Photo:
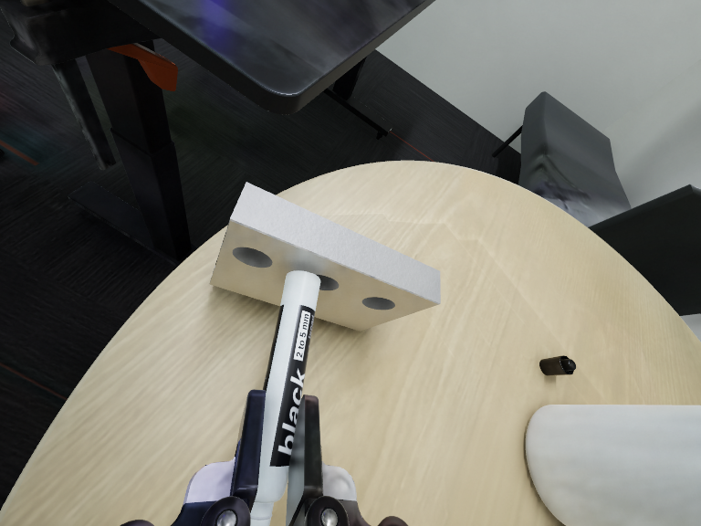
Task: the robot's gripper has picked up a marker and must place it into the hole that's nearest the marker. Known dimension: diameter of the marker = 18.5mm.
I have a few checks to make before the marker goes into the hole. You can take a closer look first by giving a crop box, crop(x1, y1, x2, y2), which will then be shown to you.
crop(210, 160, 450, 400)
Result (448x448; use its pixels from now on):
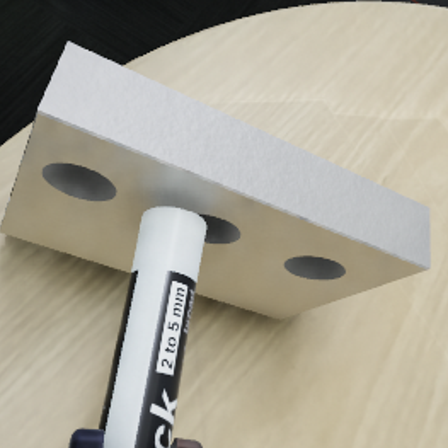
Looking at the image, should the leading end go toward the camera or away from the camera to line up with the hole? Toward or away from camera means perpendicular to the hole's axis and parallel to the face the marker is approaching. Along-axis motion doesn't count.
Away
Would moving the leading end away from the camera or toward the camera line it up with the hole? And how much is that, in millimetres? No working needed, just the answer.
9.5 mm away
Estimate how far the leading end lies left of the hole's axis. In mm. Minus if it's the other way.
10.0
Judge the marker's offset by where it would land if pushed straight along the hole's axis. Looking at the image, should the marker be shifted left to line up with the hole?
No
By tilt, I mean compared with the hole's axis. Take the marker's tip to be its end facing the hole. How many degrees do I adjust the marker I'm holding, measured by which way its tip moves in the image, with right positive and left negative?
3°
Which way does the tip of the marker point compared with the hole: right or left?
Left
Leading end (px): [174, 220]
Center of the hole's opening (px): [207, 229]
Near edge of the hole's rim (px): [211, 215]
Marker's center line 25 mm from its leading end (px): [158, 306]
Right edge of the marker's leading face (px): [206, 226]
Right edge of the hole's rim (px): [240, 237]
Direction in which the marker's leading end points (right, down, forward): [0.09, -0.88, 0.47]
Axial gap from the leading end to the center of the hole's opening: 3.7 mm
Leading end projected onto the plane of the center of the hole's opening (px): [177, 209]
